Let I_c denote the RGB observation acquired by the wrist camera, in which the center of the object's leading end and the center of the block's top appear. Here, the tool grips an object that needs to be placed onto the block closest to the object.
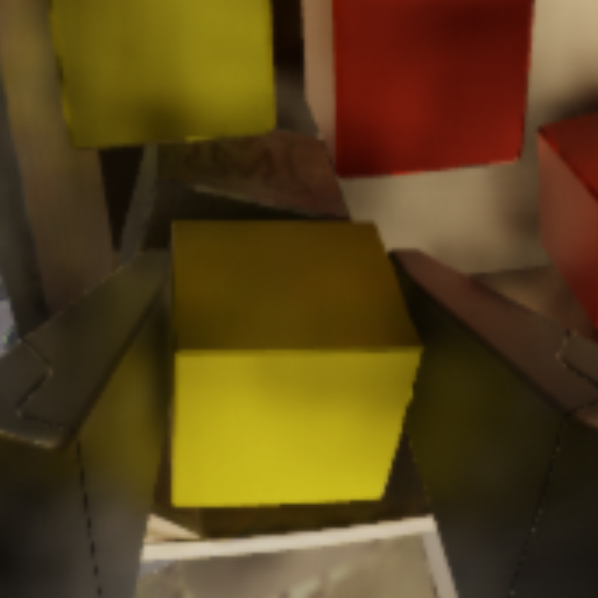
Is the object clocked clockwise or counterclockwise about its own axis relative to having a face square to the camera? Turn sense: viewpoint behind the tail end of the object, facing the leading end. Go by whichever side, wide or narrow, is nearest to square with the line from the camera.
Clockwise

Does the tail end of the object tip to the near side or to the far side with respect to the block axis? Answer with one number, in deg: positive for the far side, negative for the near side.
1.7

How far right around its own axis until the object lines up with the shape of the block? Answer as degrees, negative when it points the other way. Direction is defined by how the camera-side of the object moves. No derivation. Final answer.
12.8

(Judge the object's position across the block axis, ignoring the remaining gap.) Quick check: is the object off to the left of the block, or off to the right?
It's off to the right.

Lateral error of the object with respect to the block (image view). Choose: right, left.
Right

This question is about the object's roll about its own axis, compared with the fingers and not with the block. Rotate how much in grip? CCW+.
+3.1°

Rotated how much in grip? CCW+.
-3.1°

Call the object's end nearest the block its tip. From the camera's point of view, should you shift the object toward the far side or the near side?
The near side

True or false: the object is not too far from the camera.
False

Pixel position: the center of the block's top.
(230, 282)

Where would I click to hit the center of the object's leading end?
(266, 300)

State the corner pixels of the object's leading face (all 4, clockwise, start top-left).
(171, 218), (376, 220), (347, 368), (168, 370)

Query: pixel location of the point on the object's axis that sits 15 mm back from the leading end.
(279, 370)

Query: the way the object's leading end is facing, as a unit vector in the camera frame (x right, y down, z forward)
[-0.08, -0.50, 0.86]

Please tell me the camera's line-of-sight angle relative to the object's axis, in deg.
39.8

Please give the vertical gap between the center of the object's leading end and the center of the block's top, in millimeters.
1

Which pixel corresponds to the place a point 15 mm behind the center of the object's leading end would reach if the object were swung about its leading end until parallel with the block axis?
(278, 367)

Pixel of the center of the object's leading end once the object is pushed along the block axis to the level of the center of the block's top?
(265, 295)
